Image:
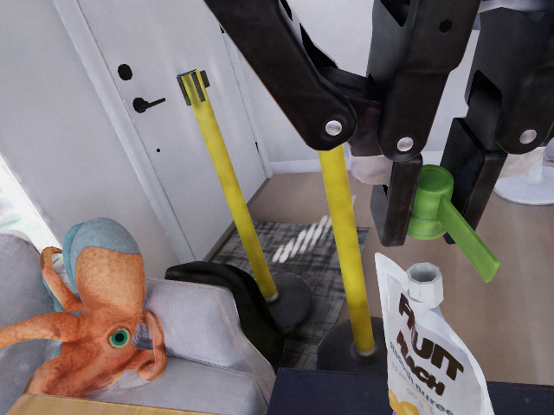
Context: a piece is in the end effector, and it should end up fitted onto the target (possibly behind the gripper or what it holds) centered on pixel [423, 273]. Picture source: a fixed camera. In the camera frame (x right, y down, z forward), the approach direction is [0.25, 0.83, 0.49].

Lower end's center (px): [422, 219]
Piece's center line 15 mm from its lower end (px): [428, 188]
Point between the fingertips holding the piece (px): [417, 225]
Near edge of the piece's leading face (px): [422, 240]
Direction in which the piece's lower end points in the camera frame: [0.13, 0.67, 0.73]
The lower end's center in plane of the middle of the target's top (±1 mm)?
No
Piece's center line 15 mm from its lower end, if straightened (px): [418, 181]
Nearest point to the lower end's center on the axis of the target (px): [418, 222]
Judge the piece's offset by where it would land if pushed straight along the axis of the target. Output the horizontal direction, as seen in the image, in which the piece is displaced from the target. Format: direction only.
right
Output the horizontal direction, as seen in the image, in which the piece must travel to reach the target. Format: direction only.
left
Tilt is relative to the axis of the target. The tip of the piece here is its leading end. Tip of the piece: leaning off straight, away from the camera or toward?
Away
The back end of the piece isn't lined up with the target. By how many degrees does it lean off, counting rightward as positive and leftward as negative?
+10°
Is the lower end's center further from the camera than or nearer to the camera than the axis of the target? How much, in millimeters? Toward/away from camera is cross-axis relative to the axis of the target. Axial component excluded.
1.3 mm further
